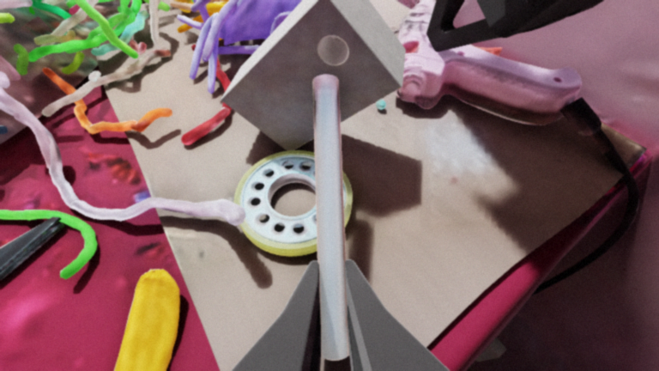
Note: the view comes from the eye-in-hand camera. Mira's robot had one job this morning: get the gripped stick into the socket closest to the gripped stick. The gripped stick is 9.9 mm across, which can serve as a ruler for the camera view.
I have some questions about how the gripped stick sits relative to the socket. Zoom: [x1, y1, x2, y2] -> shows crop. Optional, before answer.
[240, 0, 410, 170]
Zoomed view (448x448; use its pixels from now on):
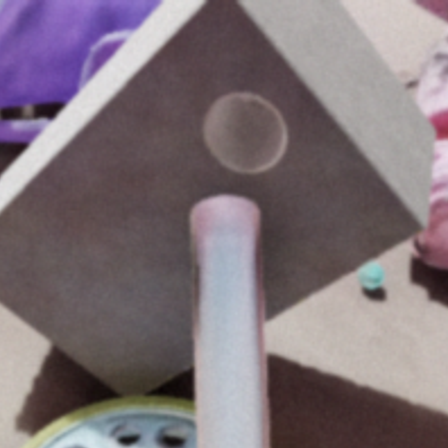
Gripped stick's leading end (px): [225, 213]
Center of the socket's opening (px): [245, 134]
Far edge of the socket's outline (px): [234, 167]
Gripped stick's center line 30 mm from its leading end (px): [232, 413]
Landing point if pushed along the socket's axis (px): [243, 160]
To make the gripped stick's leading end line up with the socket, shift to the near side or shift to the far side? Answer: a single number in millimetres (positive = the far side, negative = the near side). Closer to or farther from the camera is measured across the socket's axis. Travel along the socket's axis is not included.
-4.2
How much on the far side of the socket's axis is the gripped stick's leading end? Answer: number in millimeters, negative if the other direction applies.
4.2
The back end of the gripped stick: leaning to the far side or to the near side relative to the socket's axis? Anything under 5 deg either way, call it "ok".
Far side
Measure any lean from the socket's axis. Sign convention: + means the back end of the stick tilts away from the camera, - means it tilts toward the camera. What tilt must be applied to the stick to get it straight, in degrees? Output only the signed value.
-22
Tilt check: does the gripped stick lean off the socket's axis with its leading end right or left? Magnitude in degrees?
Left, 19 deg
